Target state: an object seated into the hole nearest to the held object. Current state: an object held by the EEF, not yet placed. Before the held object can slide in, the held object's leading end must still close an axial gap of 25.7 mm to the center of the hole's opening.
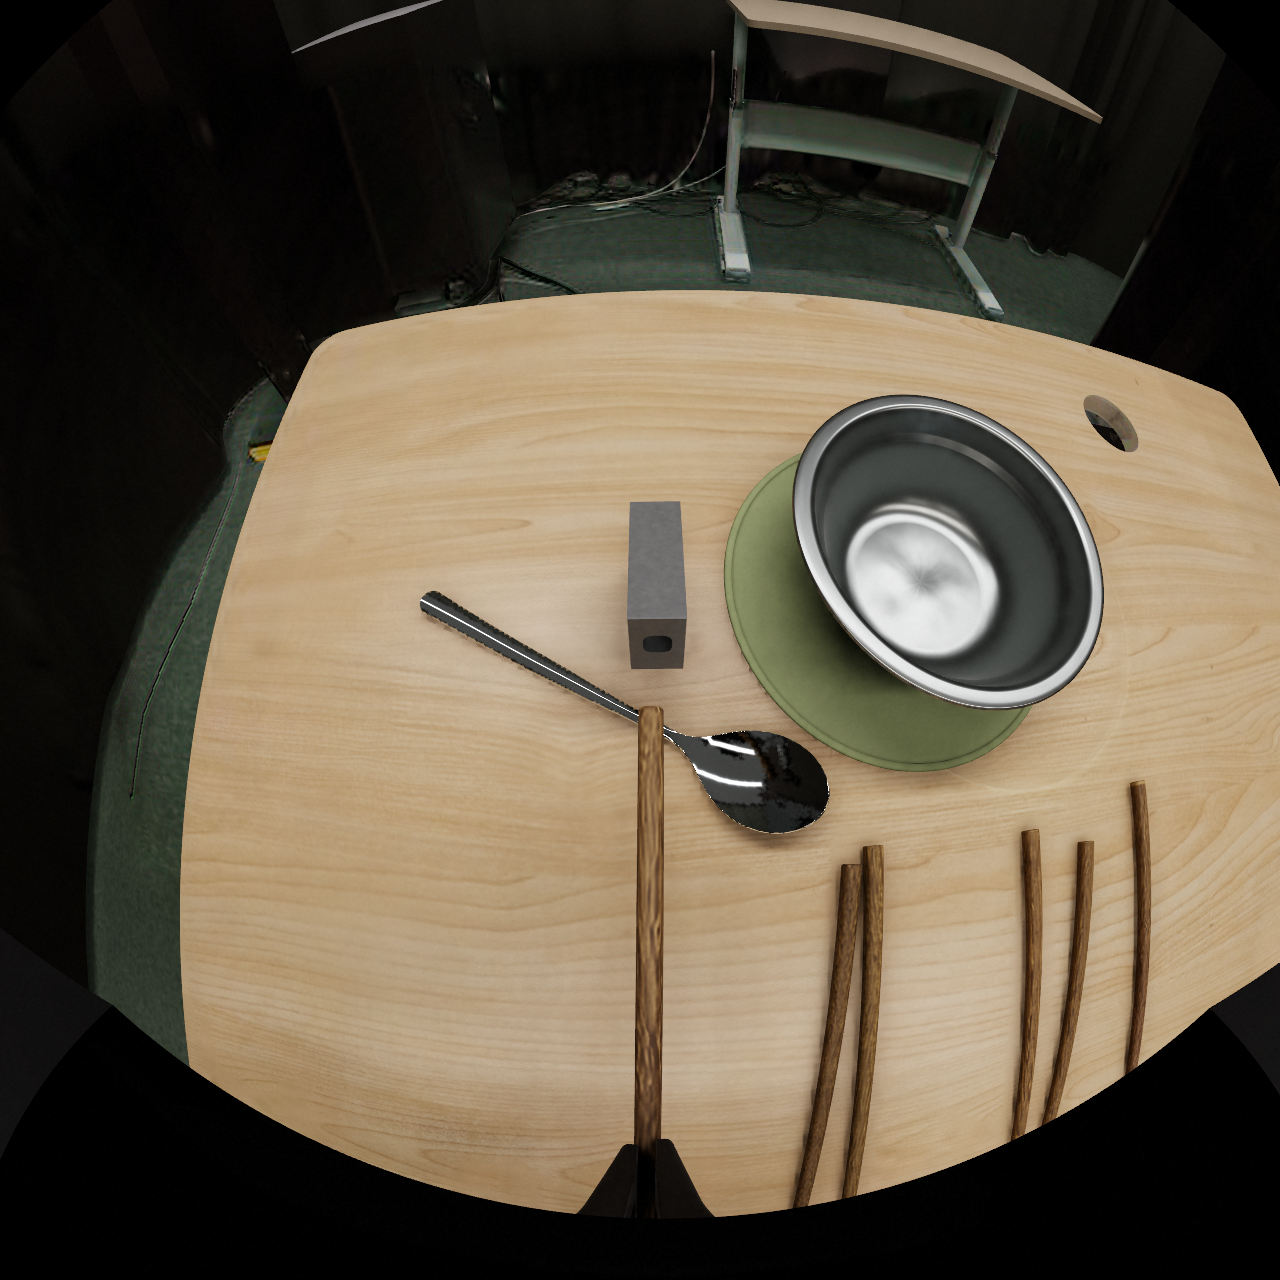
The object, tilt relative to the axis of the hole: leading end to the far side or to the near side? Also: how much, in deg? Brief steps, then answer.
Leading end at (651, 710)
50 mm back along its center line: (650, 882)
If it were straight, that would be at (651, 882)
The difference has a component of 0.2 px to the near side
At about 0.66 px/mm, that's 0.2 / 0.66 = 0.3 mm
Its back end leans asin(0.3 / 50) = 0° that way
So: 0°
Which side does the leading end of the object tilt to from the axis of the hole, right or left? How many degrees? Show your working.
Leading end at (651, 710)
50 mm back along its center line: (650, 882)
If it were straight, that would be at (651, 882)
The difference has a component of 1.4 px left
At about 3.93 px/mm, that's 1.4 / 3.93 = 0.4 mm
Its back end leans asin(0.4 / 50) = 0° that way
So: 0°
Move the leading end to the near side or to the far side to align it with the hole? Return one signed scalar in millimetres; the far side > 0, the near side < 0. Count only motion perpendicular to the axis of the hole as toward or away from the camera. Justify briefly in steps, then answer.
Leading end at (651, 710), hole at (657, 644)
Gap along the axis ≈ 25.7 mm
Pushed straight in, it lands at (650, 637)
Its miss has a component of 7.0 px to the near side
Scale that way ≈ 1.78 px/mm
Offset = 7.0 / 1.78 = 3.9 mm
So: 3.9
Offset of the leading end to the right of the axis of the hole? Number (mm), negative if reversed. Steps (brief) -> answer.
Leading end at (651, 710), hole at (657, 644)
Gap along the axis ≈ 25.7 mm
Pushed straight in, it lands at (650, 637)
Its miss has a component of 6.8 px left
Scale that way ≈ 3.16 px/mm
Offset = 6.8 / 3.16 = 2.2 mm
So: -2.2
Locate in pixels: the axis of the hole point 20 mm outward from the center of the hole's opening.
(658, 699)
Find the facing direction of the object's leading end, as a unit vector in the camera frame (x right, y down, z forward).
[0.01, -0.82, 0.57]
